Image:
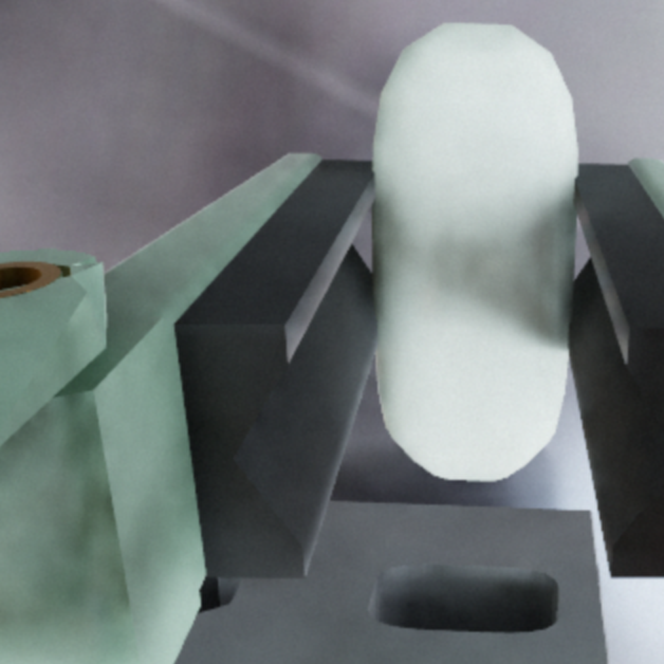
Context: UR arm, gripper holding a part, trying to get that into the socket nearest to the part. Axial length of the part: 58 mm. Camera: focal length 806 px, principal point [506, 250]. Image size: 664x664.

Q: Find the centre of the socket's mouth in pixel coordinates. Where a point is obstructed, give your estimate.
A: [465, 596]
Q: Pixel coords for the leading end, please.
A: [470, 474]
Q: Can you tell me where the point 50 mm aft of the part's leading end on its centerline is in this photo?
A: [477, 94]
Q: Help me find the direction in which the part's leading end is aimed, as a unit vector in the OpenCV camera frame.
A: [-0.03, 0.97, 0.23]
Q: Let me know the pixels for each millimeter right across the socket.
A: 7.3
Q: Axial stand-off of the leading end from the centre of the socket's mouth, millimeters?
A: 18 mm
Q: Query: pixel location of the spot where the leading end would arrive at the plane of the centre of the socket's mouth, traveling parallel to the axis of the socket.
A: [469, 587]
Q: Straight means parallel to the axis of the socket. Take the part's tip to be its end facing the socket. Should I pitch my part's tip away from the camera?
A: Yes.
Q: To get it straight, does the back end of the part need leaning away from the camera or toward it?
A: Toward the camera
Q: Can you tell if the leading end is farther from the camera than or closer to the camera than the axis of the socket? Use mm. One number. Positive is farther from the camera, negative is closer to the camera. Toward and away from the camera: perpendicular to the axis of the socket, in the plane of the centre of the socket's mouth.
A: +2
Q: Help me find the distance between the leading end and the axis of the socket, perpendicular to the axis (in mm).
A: 2 mm
